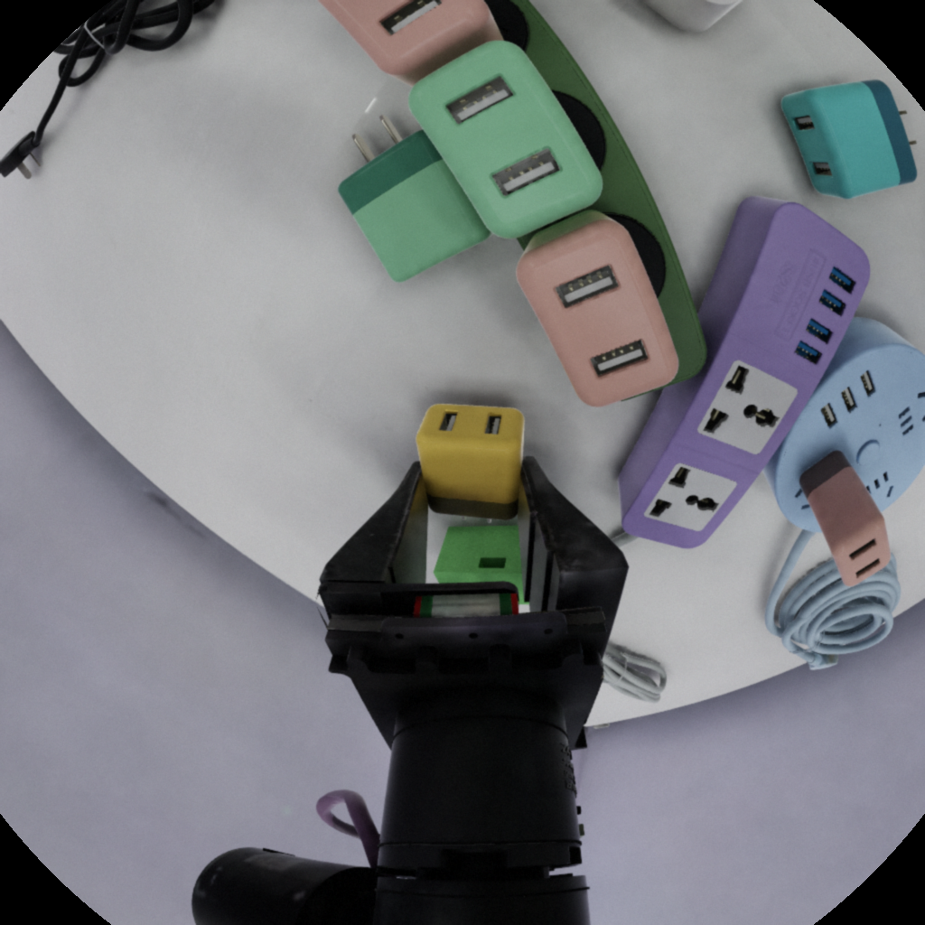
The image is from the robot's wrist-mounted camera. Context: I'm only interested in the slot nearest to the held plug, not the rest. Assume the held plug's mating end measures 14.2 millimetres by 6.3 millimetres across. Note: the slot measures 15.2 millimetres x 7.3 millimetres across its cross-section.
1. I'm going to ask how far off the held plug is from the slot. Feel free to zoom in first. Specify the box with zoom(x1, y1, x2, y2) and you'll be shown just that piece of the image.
zoom(400, 400, 600, 600)
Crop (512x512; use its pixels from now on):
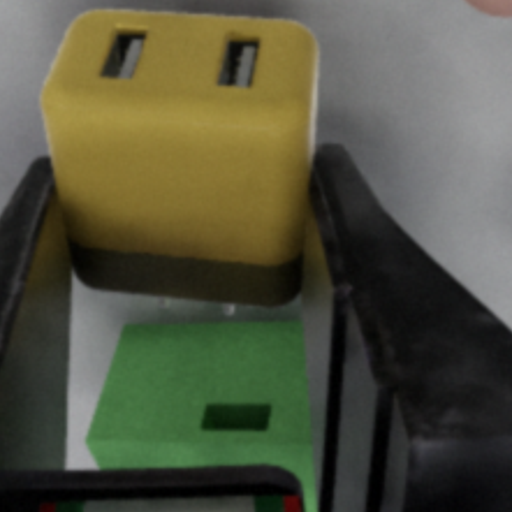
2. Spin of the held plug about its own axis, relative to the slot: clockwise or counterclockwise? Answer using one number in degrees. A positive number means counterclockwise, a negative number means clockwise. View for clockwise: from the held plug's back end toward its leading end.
1
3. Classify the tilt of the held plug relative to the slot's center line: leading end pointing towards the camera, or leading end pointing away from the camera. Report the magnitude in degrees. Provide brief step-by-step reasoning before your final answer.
If it were straight, the held plug would be seen about 47° from end-on
It's seen about 38° from end-on
Its back end leans 47 - 38 = 9° towards the camera, so its leading end points away from the camera
Answer: away, 9°
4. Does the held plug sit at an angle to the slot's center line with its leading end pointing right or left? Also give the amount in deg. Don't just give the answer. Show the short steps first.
Leading end at [197, 304]
50 mm back along its center line: [184, 111]
If it were straight, that would be at [126, 96]
The difference has a component of 49.0 px right
At about 6.1 px/mm, that's 49.0 / 6.1 = 8.0 mm
Its back end leans asin(8.0 / 50) = 9° that way, so its leading end points left
Answer: left, 9°
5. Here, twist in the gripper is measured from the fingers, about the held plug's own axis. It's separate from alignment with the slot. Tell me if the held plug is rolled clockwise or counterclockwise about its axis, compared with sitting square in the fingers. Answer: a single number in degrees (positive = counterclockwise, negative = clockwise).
-11
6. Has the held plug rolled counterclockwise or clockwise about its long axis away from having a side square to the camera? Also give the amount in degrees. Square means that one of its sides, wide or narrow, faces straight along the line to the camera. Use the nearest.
clockwise, 13°
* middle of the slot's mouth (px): [236, 417]
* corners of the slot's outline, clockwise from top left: [206, 404], [272, 404], [267, 430], [199, 429]
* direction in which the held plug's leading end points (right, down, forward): [0.07, 0.72, 0.69]
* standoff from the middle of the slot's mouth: 35.9 mm
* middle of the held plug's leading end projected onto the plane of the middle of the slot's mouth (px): [236, 416]
